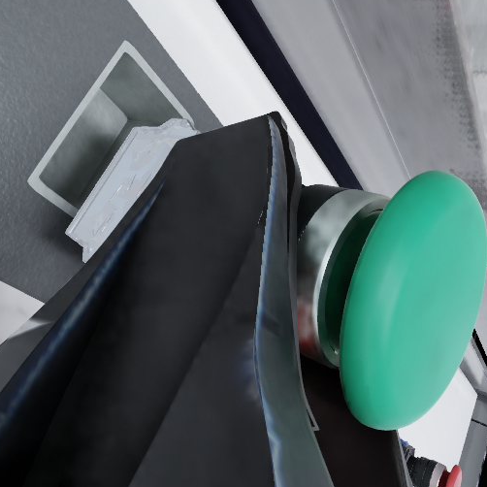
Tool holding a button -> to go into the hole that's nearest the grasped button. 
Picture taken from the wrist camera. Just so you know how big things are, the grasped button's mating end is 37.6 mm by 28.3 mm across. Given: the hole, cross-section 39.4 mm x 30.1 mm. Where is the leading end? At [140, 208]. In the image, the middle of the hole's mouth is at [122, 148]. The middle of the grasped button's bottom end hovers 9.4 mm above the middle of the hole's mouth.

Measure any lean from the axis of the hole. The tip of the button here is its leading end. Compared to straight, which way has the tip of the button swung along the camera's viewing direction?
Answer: Away from the camera
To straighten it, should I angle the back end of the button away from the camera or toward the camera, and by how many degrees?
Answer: Away from the camera, 5.8 degrees
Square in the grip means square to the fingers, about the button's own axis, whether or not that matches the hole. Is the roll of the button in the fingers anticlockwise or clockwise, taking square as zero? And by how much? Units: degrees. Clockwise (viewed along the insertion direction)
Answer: anticlockwise, 5.6°
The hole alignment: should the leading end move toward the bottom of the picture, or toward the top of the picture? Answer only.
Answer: up
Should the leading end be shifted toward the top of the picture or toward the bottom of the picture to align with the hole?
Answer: up
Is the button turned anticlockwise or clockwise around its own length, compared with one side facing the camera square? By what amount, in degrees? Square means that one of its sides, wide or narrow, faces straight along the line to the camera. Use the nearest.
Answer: clockwise, 15.8°
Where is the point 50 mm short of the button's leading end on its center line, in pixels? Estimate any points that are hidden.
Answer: [301, 260]
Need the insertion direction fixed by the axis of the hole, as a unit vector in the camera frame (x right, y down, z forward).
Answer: [-0.74, -0.16, 0.65]
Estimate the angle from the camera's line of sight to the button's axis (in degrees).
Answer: 36.1°
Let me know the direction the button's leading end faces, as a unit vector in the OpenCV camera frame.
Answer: [-0.67, -0.16, 0.72]
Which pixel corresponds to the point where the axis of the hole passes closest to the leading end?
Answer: [146, 151]
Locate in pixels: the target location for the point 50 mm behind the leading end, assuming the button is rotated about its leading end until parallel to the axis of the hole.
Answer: [317, 257]
